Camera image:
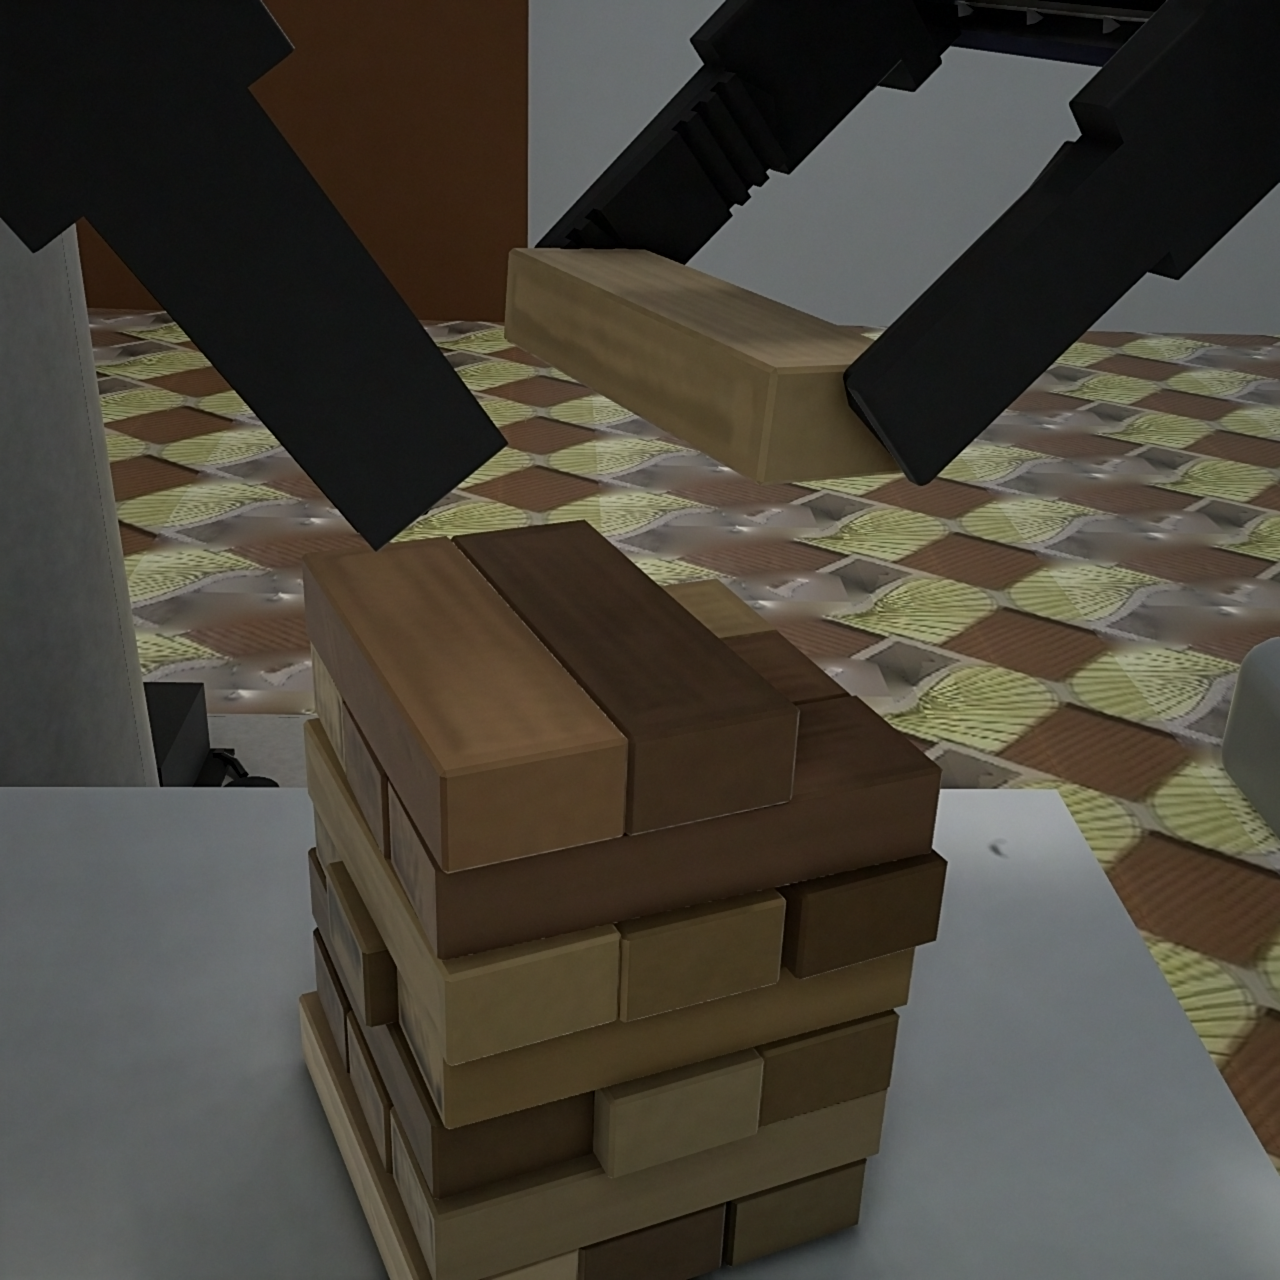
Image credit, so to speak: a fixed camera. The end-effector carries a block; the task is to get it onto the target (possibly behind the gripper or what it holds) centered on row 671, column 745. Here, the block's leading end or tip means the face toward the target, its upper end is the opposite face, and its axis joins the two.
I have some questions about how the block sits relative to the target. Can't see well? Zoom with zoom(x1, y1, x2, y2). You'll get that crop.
zoom(380, 100, 1090, 810)
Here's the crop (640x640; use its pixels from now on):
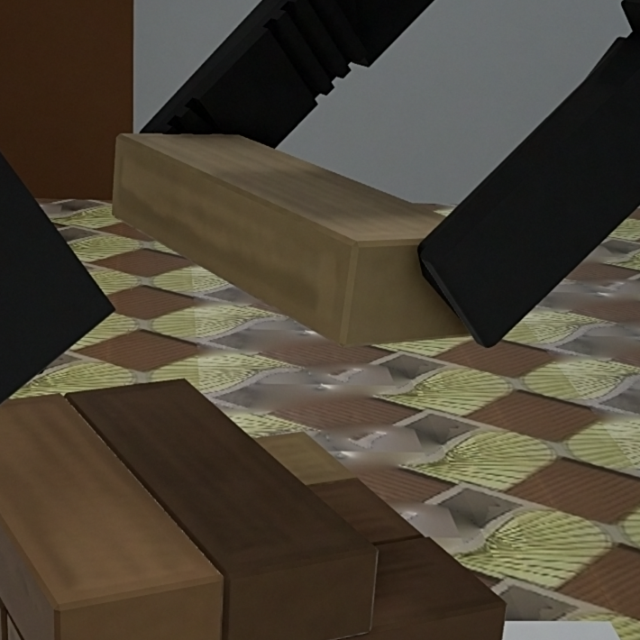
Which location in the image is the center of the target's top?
(329, 515)
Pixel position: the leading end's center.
(276, 270)
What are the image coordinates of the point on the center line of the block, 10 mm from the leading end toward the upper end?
(284, 201)
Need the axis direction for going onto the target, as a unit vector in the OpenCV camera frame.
[-0.03, 0.90, 0.42]
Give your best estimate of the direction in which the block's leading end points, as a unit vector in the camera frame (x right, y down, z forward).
[-0.10, 0.91, 0.40]
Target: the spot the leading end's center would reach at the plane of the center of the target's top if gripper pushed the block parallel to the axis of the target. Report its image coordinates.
(264, 519)
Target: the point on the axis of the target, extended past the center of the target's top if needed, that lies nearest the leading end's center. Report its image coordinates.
(346, 268)
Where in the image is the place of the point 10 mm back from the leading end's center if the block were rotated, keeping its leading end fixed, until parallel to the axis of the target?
(280, 201)
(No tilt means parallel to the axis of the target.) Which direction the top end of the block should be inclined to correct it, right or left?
It should be inclined to the left.
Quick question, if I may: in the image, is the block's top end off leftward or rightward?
It is off 3° rightward.
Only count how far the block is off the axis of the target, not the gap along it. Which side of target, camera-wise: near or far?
Near.
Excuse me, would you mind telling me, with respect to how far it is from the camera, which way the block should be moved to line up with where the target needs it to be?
Farther from the camera
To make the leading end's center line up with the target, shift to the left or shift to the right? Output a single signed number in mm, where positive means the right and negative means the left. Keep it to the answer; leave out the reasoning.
10.0
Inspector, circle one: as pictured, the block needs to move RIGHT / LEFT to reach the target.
Right
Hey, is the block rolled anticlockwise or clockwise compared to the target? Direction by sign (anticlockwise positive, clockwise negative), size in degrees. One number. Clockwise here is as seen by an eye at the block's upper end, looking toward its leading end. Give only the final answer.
6
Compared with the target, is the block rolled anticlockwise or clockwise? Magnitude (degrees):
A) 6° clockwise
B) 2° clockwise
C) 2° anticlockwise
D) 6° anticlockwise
D
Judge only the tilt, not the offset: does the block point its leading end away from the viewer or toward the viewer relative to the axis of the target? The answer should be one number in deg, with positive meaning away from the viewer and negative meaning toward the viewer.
-2
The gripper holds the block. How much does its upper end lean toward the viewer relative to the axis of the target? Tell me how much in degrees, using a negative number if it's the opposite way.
-2
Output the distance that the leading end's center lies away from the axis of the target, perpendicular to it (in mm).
10.4
